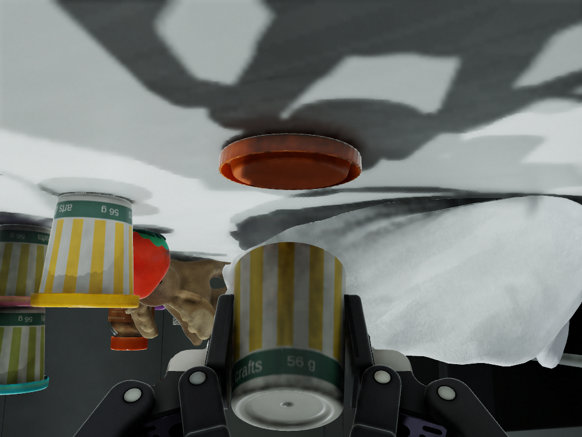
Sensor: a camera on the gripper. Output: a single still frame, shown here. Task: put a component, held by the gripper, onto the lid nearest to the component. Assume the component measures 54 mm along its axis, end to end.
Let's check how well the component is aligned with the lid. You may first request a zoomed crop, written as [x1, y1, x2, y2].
[110, 70, 470, 430]
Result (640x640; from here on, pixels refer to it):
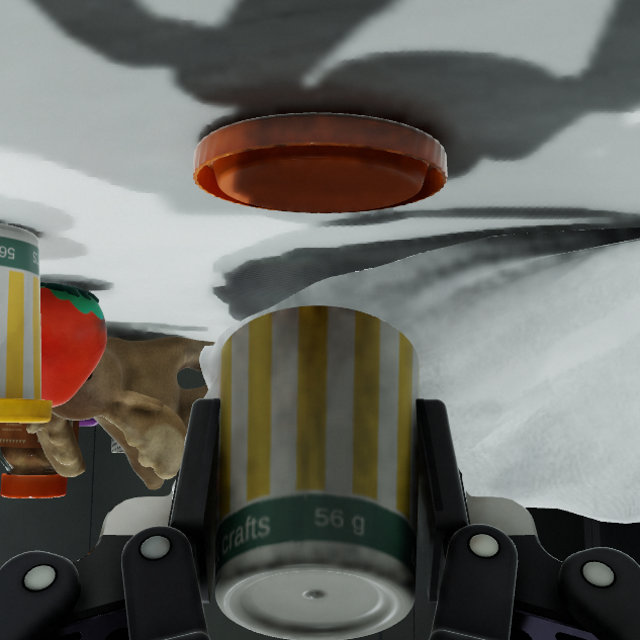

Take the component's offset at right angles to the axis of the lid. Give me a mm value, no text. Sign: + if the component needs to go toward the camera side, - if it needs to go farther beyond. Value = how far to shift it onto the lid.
28.3

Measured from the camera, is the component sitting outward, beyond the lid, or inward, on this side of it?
Outward

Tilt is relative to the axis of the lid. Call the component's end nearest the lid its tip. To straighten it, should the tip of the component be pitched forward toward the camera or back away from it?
The tip should be pitched forward toward the camera.

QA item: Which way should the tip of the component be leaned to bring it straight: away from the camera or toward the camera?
The tip should be leaned 33° toward the camera.

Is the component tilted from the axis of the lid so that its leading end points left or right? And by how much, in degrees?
0°

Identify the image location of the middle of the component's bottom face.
(318, 371)

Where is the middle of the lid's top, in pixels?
(319, 189)

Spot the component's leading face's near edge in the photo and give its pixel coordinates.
(319, 305)

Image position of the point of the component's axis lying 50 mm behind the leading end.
(315, 584)

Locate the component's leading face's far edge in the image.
(317, 426)

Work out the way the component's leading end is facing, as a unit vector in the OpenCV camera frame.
[0.01, -0.72, 0.69]

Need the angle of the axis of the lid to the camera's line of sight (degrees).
75°

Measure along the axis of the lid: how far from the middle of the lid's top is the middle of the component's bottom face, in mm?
35.4 mm

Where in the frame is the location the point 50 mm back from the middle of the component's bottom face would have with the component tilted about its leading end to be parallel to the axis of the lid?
(315, 600)

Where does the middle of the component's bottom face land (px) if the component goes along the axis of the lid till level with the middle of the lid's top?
(320, 221)

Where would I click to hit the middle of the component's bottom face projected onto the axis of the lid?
(317, 362)
